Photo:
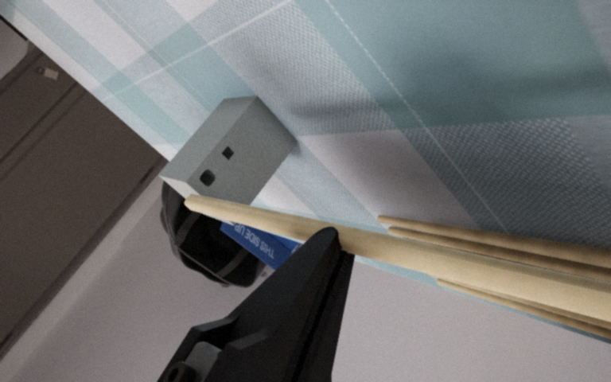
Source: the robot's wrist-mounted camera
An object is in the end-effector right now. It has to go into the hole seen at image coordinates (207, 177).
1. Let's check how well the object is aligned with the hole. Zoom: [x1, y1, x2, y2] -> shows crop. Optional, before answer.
[100, 120, 250, 270]
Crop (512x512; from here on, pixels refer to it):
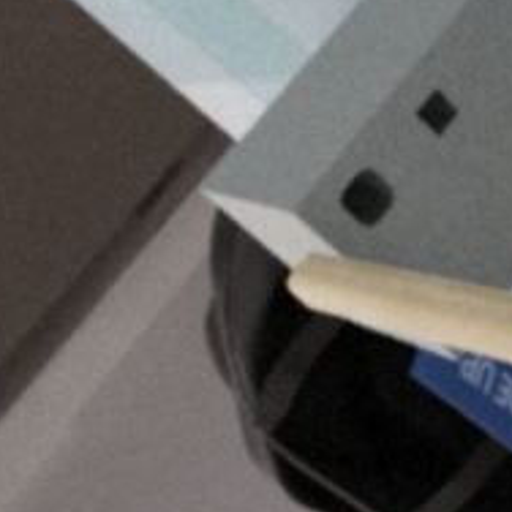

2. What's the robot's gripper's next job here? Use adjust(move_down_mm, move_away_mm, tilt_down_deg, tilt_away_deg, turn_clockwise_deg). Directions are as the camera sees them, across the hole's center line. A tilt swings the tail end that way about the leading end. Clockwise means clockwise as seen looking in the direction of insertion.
adjust(-11.5, 15.2, 2, 2, 0)
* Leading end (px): (313,280)
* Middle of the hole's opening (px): (368,197)
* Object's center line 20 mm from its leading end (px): (382,296)
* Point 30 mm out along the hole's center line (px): (471,220)
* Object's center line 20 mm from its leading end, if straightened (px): (386,304)
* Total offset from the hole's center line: 19.1 mm
